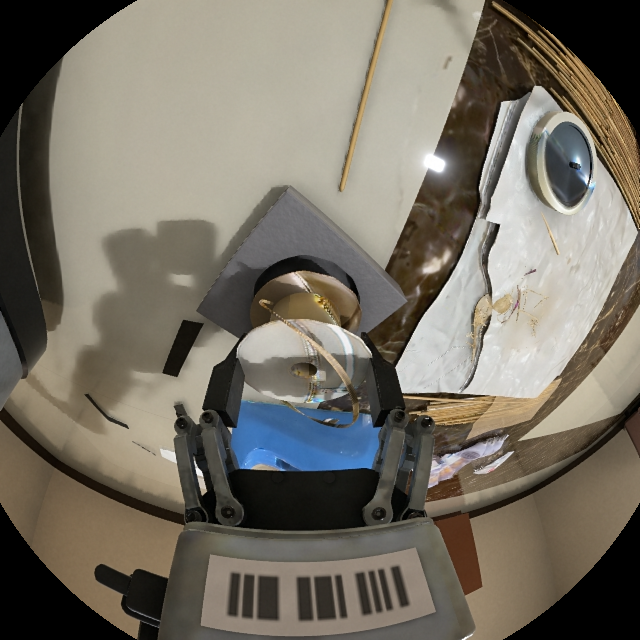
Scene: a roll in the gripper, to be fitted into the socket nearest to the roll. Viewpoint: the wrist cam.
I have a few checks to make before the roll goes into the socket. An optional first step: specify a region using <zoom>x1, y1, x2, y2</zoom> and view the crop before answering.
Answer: <zoom>180, 210, 410, 440</zoom>
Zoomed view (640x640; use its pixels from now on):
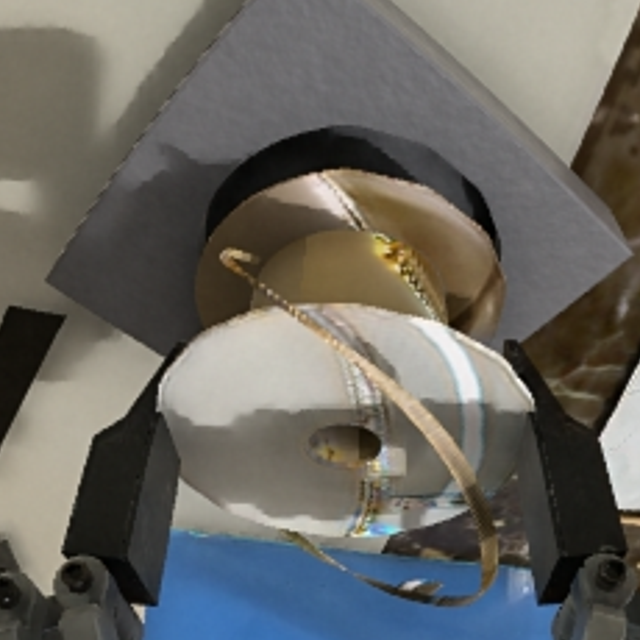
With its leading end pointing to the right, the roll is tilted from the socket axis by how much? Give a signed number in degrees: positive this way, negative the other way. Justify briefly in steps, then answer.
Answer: Leading end at (350, 303)
50 mm back along its center line: (346, 474)
If it were straight, that would be at (344, 461)
The difference has a component of 2.5 px to the right
At about 5.15 px/mm, that's 2.5 / 5.15 = 0.5 mm
Its tail end leans asin(0.5 / 50) = 1° that way, so its leading end points to the left
Final answer: -1
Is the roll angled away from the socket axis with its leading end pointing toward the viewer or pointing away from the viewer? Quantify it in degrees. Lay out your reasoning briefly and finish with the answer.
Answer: Leading end at (350, 303)
50 mm back along its center line: (346, 474)
If it were straight, that would be at (344, 461)
The difference has a component of 14.1 px away from the viewer
At about 3.24 px/mm, that's 14.1 / 3.24 = 4.4 mm
Its tail end leans asin(4.4 / 50) = 5° that way, so its leading end points toward the viewer
Final answer: 5° toward
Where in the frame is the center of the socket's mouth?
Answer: (349, 268)
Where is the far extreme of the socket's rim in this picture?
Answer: (344, 380)
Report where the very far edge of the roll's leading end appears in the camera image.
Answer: (346, 403)
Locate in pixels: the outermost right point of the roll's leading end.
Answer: (504, 309)
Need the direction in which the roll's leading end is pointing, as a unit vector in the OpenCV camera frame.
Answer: [-0.02, -0.68, 0.74]
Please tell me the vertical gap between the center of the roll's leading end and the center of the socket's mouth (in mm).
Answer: 14.7
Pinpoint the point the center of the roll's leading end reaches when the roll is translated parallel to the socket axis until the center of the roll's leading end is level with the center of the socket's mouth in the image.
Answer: (351, 269)
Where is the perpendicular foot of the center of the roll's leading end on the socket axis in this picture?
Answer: (347, 302)
